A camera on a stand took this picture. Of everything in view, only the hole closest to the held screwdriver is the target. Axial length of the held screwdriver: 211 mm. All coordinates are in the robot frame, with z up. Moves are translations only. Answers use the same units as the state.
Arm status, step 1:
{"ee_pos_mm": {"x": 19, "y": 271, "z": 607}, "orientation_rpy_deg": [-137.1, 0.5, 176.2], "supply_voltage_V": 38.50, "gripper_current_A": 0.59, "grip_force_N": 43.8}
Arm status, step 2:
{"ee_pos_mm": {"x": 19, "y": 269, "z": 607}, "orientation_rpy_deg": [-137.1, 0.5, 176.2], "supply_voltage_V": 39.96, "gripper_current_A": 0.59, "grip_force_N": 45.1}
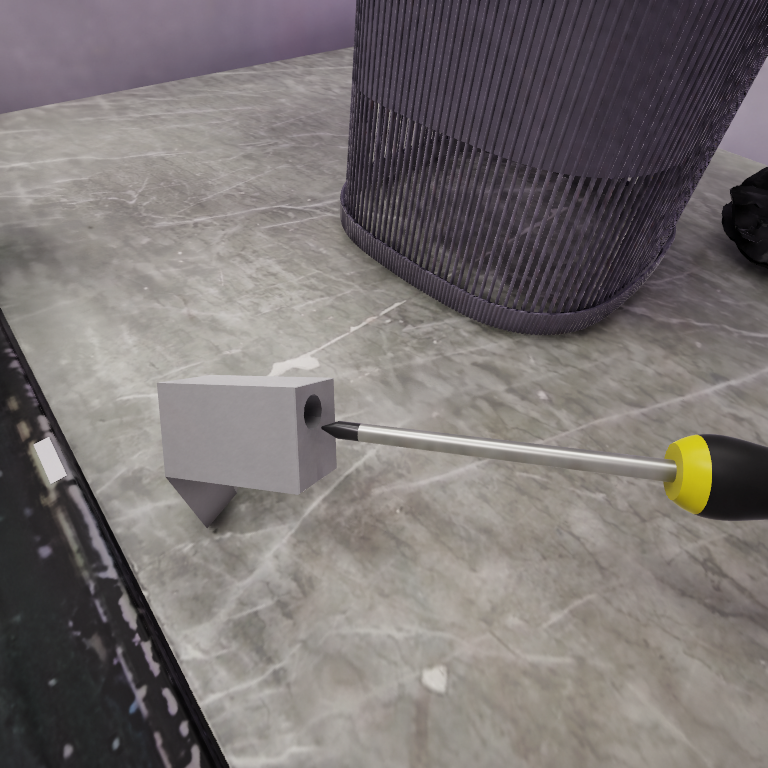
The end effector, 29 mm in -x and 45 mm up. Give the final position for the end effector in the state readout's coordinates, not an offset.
{"x": -10, "y": 269, "z": 652}
